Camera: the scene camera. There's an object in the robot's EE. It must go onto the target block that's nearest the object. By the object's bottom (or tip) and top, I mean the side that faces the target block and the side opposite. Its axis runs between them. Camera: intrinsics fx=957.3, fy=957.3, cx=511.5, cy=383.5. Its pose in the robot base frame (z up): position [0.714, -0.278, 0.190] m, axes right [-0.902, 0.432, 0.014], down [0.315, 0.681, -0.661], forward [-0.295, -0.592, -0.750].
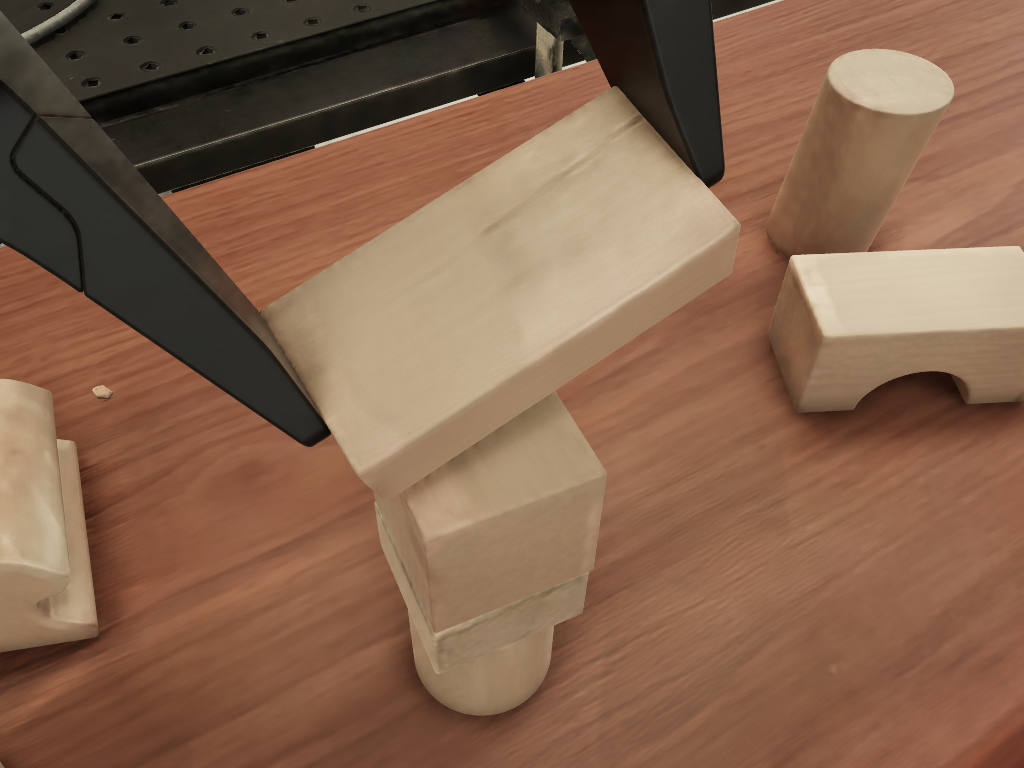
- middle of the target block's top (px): (479, 432)
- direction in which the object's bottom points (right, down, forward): [0.14, 0.35, 0.93]
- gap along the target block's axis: 15.5 mm
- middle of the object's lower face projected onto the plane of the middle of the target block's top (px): (507, 381)
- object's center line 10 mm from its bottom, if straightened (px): (509, 261)
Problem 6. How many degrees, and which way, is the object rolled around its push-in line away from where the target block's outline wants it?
6° counterclockwise.
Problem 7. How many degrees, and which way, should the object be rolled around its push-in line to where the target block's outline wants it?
6° clockwise.
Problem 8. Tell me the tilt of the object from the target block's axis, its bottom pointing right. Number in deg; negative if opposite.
+9
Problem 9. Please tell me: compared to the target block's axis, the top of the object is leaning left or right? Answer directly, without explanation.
left
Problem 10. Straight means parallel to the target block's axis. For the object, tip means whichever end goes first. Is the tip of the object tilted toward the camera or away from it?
away
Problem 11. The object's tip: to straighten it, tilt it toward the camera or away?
Toward, by 21°.
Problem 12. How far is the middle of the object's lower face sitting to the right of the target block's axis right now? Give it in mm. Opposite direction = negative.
+4.3
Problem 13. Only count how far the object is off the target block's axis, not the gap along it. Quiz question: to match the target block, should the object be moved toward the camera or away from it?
Toward it
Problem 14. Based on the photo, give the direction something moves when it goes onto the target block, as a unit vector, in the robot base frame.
[0.00, 0.00, -1.00]
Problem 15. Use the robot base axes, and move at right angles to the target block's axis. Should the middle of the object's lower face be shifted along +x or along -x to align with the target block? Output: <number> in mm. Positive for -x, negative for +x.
-8.4
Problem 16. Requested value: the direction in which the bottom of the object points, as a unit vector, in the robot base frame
[-0.29, -0.25, -0.92]
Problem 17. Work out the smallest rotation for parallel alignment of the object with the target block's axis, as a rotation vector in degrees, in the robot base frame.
[15, -17, 0]
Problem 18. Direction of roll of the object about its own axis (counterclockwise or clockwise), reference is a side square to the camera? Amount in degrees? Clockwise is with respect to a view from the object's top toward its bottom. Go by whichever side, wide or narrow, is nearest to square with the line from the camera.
counterclockwise, 16°
